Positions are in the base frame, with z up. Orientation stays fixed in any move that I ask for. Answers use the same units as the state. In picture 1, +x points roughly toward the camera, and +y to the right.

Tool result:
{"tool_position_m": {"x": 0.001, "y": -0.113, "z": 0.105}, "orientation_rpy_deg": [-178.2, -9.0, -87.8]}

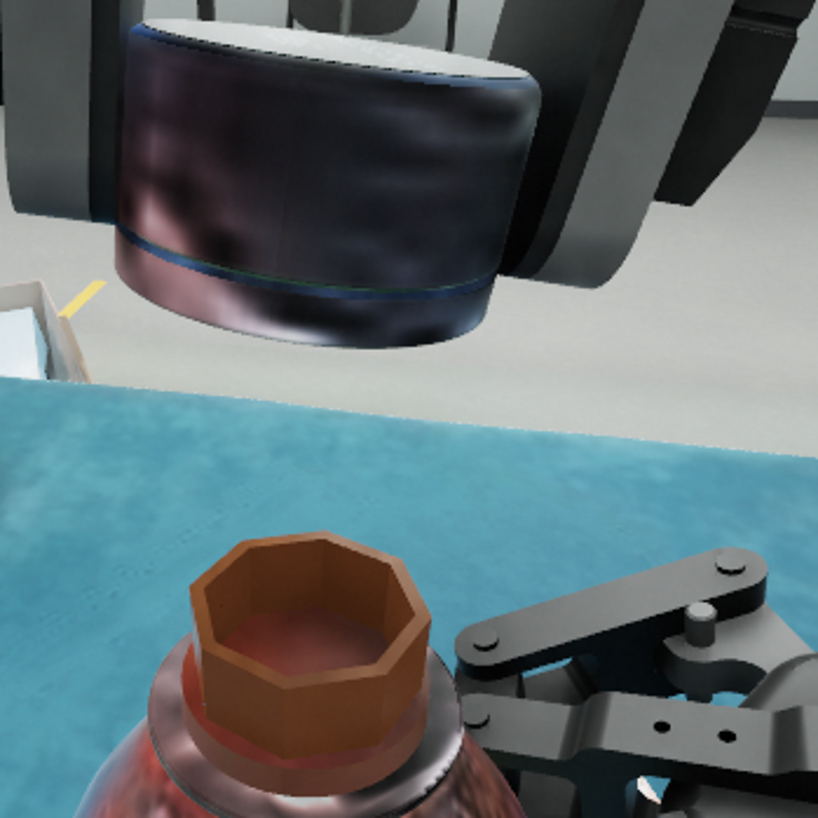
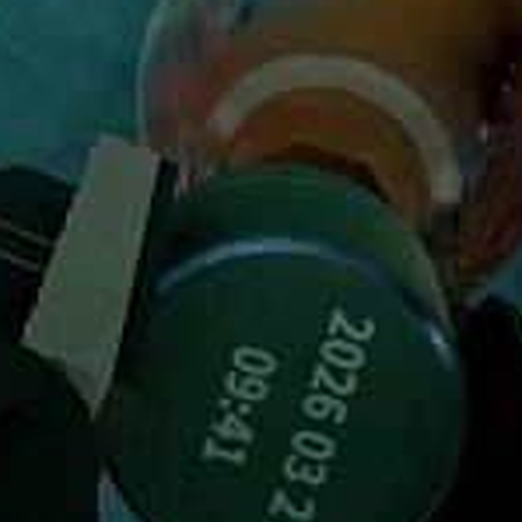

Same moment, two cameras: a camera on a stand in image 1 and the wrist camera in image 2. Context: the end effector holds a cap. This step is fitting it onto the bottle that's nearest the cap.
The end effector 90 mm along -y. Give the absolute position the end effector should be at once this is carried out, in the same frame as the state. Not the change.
{"x": 0.001, "y": -0.203, "z": 0.105}
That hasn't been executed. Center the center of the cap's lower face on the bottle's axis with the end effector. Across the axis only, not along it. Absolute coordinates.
{"x": 0.004, "y": -0.112, "z": 0.105}
